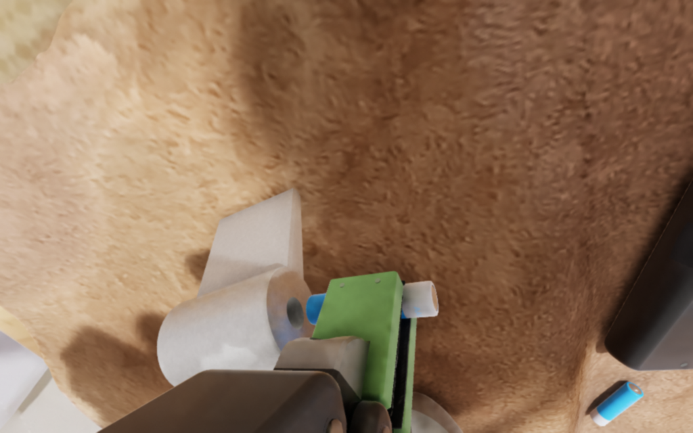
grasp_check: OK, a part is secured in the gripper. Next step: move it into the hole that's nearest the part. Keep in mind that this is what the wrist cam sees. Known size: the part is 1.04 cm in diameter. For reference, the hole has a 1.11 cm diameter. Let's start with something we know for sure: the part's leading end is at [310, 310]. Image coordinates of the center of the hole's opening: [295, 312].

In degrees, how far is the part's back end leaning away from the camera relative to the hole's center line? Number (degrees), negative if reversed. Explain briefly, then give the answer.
If it were straight, the part would be seen about 63° from end-on
It's seen about 57° from end-on
Its back end leans 63 - 57 = 6° closer to the camera, so its leading end points farther from the camera
So: -6
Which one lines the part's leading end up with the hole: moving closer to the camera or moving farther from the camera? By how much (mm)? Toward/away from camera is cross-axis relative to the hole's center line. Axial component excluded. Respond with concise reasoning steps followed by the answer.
Leading end at [310, 310], hole at [295, 312]
Gap along the axis ≈ 3.7 mm
Pushed straight in, it lands at [301, 312]
Its miss has a component of 6.1 px farther from the camera
Scale that way ≈ 1.41 px/mm
Offset = 6.1 / 1.41 = 4.3 mm
So: closer, 4.3 mm
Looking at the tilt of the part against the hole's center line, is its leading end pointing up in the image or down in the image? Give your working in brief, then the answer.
Leading end at [310, 310]
30 mm back along its center line: [389, 302]
If it were straight, that would be at [388, 286]
The difference has a component of 15.2 px down in the image
At about 3.18 px/mm, that's 15.2 / 3.18 = 4.8 mm
Its back end leans asin(4.8 / 30) = 9° that way, so its leading end points up in the image
So: up
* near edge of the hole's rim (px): [287, 315]
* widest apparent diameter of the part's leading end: 29 px
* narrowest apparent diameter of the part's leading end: 15 px
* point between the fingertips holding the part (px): [375, 297]
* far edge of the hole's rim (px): [303, 310]
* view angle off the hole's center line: 60 degrees
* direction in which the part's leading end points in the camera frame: [-0.89, 0.21, 0.40]
